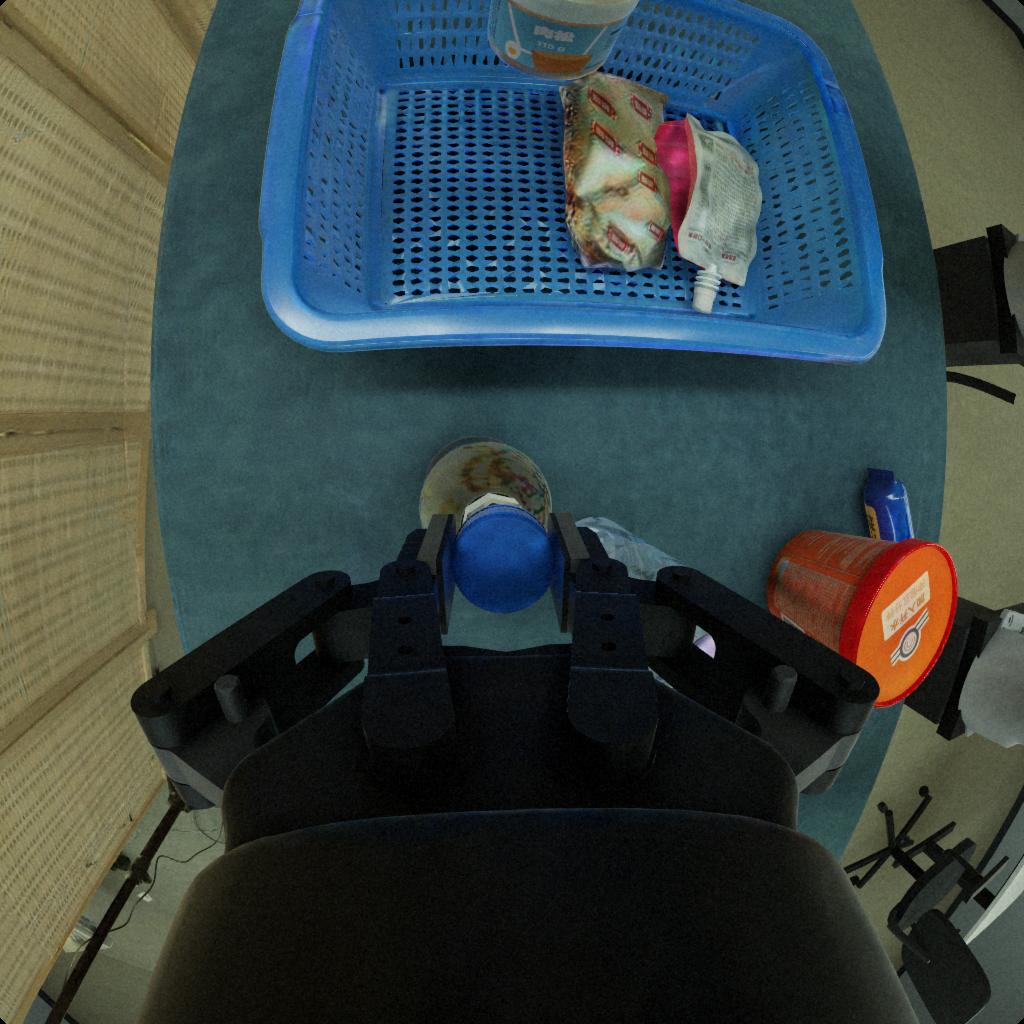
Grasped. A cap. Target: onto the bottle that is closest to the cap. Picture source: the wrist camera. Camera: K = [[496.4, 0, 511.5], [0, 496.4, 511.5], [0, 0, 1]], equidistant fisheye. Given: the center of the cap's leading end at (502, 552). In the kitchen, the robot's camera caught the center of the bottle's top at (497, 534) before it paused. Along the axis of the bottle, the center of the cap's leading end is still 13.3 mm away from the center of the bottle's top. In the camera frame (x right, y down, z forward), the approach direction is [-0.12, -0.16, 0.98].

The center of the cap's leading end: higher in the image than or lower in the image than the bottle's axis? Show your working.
Leading end at (502, 552), bottle at (497, 534)
Gap along the axis ≈ 13.3 mm
Pushed straight on, it lands at (497, 543)
Its miss has a component of 8.2 px down in the image
Scale that way ≈ 2.87 px/mm
Offset = 8.2 / 2.87 = 2.9 mm
=> lower
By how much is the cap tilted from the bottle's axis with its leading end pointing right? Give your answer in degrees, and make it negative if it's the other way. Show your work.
Leading end at (502, 552)
10 mm back along its center line: (502, 559)
If it were straight, that would be at (505, 560)
The difference has a component of 2.8 px left
At about 3.37 px/mm, that's 2.8 / 3.37 = 0.8 mm
Its tail end leans asin(0.8 / 10) = 5° that way, so its leading end points right
=> 5
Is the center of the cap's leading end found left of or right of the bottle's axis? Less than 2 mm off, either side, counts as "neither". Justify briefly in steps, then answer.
Leading end at (502, 552), bottle at (497, 534)
Gap along the axis ≈ 13.3 mm
Pushed straight on, it lands at (497, 543)
Its miss has a component of 0.0 px right
Scale that way ≈ 2.93 px/mm
Offset = 0.0 / 2.93 = 0.0 mm
=> neither
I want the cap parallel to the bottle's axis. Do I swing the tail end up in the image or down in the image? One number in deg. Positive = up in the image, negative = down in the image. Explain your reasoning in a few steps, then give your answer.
Leading end at (502, 552)
10 mm back along its center line: (502, 559)
If it were straight, that would be at (505, 560)
The difference has a component of 1.6 px up in the image
At about 3.27 px/mm, that's 1.6 / 3.27 = 0.5 mm
Its tail end leans asin(0.5 / 10) = 3° that way, so its leading end points down in the image
=> -3
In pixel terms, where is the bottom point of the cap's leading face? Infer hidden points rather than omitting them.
(502, 599)
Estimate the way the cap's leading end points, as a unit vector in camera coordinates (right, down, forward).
[-0.04, -0.12, 0.99]
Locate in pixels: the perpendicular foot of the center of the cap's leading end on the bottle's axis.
(502, 543)
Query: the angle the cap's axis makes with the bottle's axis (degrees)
5°
